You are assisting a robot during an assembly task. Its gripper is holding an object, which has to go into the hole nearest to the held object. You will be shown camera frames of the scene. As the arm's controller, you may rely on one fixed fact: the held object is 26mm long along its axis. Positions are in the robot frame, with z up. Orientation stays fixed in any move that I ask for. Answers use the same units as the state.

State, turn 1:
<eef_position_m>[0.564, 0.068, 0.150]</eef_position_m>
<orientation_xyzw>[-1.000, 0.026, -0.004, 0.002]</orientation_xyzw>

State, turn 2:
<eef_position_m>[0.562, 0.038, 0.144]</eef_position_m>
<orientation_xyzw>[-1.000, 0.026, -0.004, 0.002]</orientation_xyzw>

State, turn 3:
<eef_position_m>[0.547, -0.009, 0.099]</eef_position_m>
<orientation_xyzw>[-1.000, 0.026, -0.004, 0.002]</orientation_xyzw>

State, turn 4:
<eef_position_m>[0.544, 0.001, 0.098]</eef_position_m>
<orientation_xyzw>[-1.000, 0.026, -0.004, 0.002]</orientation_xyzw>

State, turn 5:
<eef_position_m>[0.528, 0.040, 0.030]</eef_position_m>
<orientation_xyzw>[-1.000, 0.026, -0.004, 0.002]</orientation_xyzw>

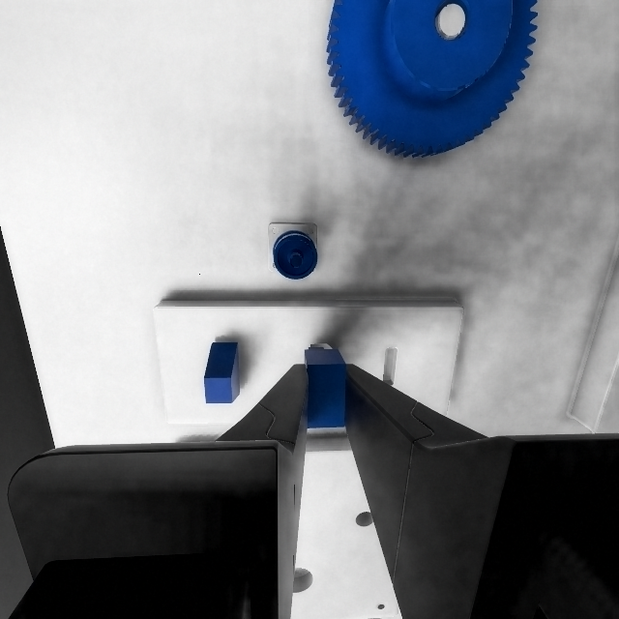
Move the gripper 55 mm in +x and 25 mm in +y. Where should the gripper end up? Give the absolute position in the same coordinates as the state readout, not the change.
[0.583, 0.065, 0.030]
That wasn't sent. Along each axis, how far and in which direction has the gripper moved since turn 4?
[-0.016, 0.039, -0.068]
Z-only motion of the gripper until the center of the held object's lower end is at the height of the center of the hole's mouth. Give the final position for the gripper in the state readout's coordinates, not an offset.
[0.528, 0.040, 0.029]
